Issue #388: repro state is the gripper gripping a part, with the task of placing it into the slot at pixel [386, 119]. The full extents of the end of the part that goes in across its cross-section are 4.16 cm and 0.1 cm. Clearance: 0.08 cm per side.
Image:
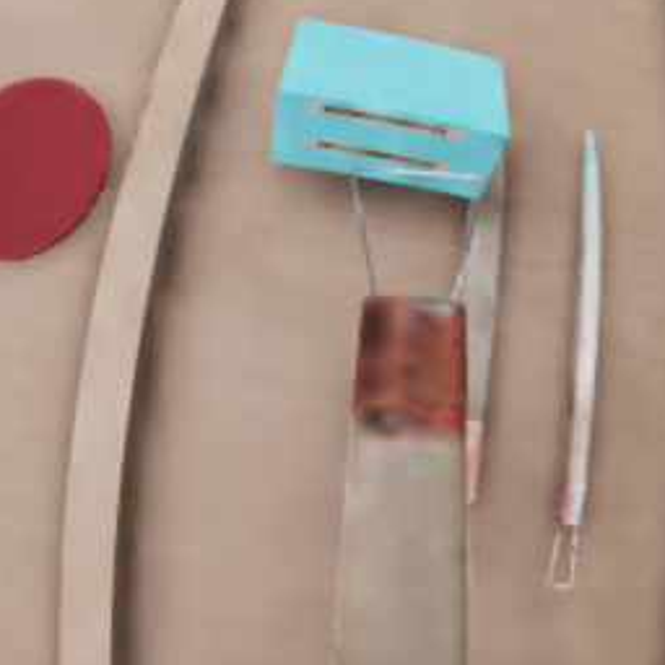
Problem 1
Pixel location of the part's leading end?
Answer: (419, 171)

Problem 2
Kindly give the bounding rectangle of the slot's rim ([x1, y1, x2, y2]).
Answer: [322, 106, 448, 133]

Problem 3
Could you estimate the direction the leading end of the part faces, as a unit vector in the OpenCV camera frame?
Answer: [0.04, -0.89, 0.46]

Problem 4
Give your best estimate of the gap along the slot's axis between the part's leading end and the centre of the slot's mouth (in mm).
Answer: 25.2 mm

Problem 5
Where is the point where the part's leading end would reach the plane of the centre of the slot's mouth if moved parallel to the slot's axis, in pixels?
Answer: (421, 119)

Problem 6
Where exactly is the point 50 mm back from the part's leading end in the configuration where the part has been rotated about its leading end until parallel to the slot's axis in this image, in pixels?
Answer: (414, 309)

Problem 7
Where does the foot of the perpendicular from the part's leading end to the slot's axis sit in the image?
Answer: (381, 171)

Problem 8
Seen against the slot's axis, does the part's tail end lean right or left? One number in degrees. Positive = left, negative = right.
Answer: 0

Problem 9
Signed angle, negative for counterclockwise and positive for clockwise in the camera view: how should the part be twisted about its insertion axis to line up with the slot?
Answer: 10°

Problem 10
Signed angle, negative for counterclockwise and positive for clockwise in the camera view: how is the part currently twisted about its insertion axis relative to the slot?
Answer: -10°

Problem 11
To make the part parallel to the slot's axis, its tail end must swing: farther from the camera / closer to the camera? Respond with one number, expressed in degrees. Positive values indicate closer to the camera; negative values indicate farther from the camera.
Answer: 0

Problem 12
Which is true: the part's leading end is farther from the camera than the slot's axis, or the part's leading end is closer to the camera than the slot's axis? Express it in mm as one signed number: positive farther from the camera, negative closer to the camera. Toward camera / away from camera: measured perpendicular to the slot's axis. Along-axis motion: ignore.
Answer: -1.2

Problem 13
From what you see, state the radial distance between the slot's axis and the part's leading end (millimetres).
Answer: 11.6 mm
